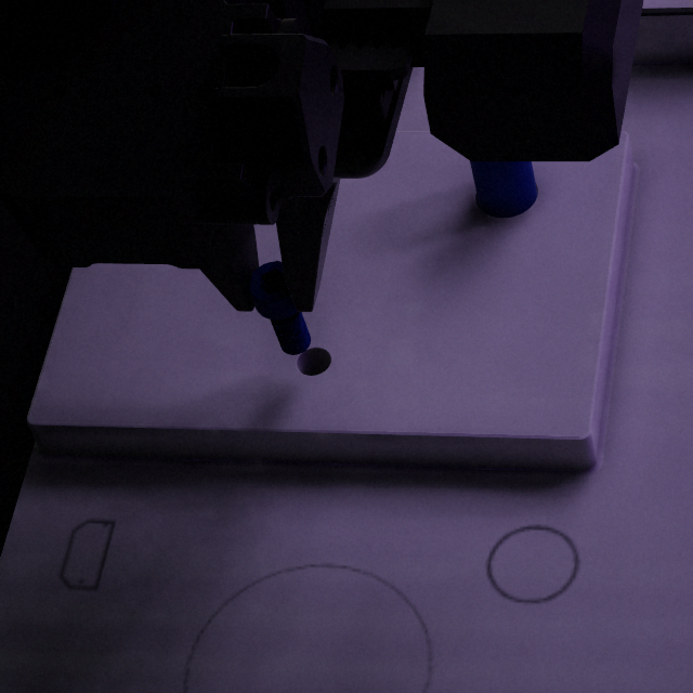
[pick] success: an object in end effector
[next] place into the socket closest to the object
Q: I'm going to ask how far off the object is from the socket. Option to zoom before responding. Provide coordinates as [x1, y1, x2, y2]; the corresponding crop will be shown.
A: [210, 290, 370, 450]
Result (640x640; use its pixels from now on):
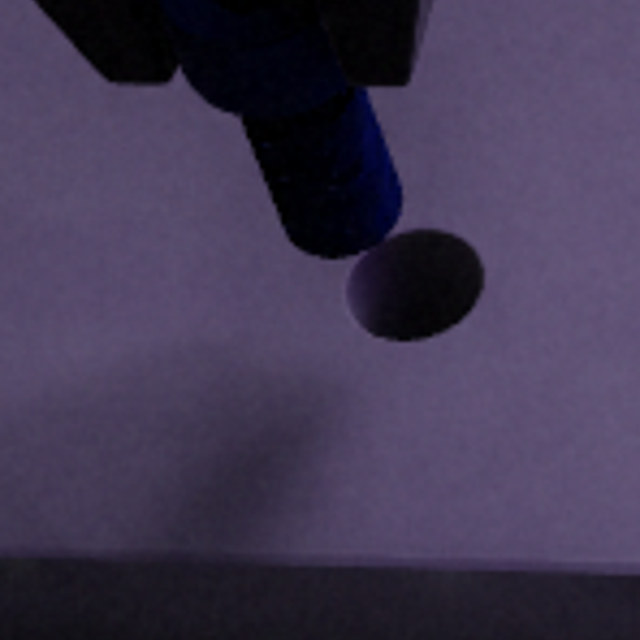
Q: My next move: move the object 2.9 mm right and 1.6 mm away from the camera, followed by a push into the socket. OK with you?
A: No. Tilt the object's tail end 5.7 degrees away from the camera, pivoting on its lower end. Then make that move, and slide it straight in.
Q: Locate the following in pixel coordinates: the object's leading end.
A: [343, 210]
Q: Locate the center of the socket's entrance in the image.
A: [414, 284]
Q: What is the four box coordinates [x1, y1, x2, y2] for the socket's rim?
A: [347, 231, 481, 339]
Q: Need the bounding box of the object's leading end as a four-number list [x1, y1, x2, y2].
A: [282, 156, 405, 264]
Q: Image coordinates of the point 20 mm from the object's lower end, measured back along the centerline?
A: [278, 40]
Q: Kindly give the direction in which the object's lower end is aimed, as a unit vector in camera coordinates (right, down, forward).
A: [0.19, 0.53, 0.82]
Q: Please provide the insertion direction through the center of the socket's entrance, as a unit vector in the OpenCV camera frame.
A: [0.18, 0.62, 0.76]
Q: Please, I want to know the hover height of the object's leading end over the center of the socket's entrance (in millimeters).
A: 11.1 mm
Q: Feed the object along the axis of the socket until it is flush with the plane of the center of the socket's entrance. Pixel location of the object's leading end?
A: [377, 315]
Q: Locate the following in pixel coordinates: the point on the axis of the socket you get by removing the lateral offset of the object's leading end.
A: [380, 179]
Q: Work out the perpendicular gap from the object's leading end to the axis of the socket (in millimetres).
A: 3.3 mm
